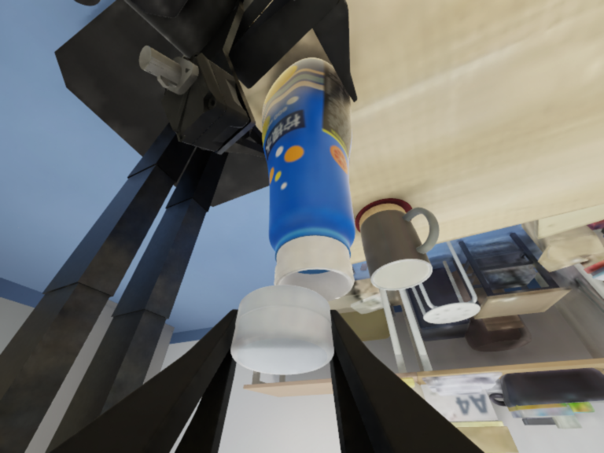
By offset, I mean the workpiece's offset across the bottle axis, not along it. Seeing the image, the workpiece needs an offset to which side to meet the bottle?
The right

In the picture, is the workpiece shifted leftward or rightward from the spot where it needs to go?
It's shifted leftward.

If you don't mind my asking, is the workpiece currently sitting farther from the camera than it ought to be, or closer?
farther

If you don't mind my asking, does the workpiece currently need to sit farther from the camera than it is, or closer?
closer

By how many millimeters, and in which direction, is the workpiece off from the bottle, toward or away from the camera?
11.0 mm away from the camera

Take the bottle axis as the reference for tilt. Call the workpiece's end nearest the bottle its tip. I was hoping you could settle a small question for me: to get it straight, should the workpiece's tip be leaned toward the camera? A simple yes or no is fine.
Yes

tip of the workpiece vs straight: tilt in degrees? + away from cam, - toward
+8°
